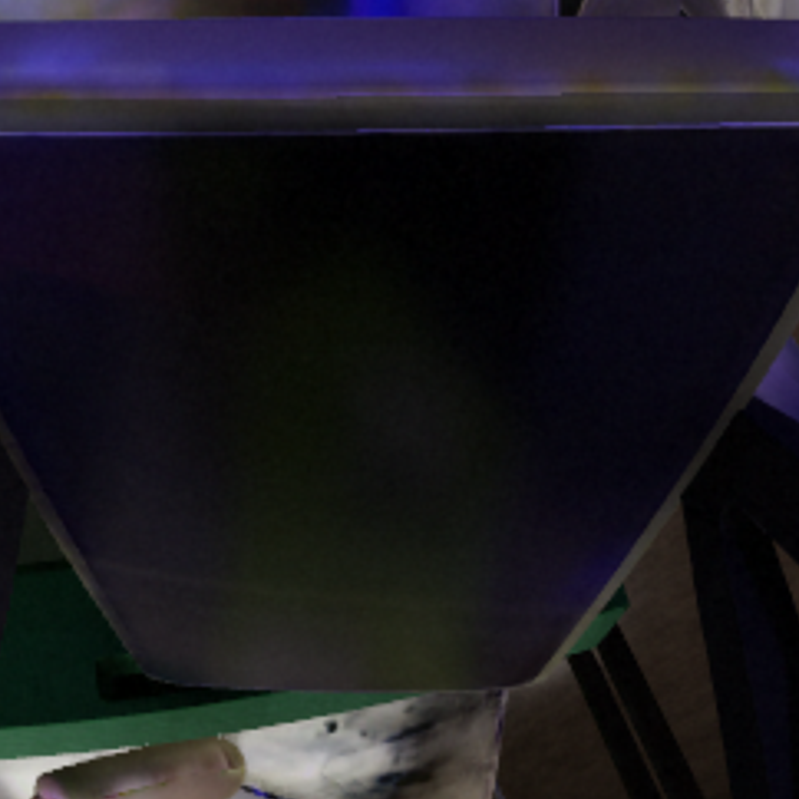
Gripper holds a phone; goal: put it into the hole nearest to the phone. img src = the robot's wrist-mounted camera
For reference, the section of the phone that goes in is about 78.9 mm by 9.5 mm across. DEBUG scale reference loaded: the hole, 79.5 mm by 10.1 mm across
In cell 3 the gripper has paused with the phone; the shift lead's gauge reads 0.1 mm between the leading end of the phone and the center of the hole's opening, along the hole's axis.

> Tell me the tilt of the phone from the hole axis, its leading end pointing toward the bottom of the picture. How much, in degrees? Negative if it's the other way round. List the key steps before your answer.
Leading end at [344, 672]
50 mm back along its center line: [350, 598]
If it were straight, that would be at [345, 601]
The difference has a component of 2.7 px toward the top of the picture
At about 5.83 px/mm, that's 2.7 / 5.83 = 0.5 mm
Its tail end leans asin(0.5 / 50) = 1° that way, so its leading end points toward the bottom of the picture
=> 1
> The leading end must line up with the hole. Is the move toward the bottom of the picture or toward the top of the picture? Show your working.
Leading end at [344, 672], hole at [288, 650]
Gap along the axis ≈ 0.1 mm
Pushed straight in, it lands at [344, 672]
Its miss has a component of 23.0 px toward the bottom of the picture
Scale that way ≈ 4.56 px/mm
Offset = 23.0 / 4.56 = 5.0 mm
=> up
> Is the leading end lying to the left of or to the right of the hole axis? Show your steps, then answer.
Leading end at [344, 672], hole at [288, 650]
Gap along the axis ≈ 0.1 mm
Pushed straight in, it lands at [344, 672]
Its miss has a component of 55.9 px to the right
Scale that way ≈ 4.97 px/mm
Offset = 55.9 / 4.97 = 11.2 mm
=> right
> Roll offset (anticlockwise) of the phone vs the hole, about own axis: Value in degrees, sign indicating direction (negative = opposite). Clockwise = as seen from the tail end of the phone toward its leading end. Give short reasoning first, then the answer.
Across its leading end, its midline runs from [171, 664] to [517, 669]
Matched to the hole, that would run from [172, 702] to [510, 633]
So it's rolled about 14° clockwise
=> -14
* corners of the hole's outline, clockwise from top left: [93, 657], [470, 587], [483, 630], [99, 703]
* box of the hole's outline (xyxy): [93, 587, 483, 703]
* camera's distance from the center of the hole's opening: 21.2 cm
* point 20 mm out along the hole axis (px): [283, 624]
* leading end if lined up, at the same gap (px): [288, 650]
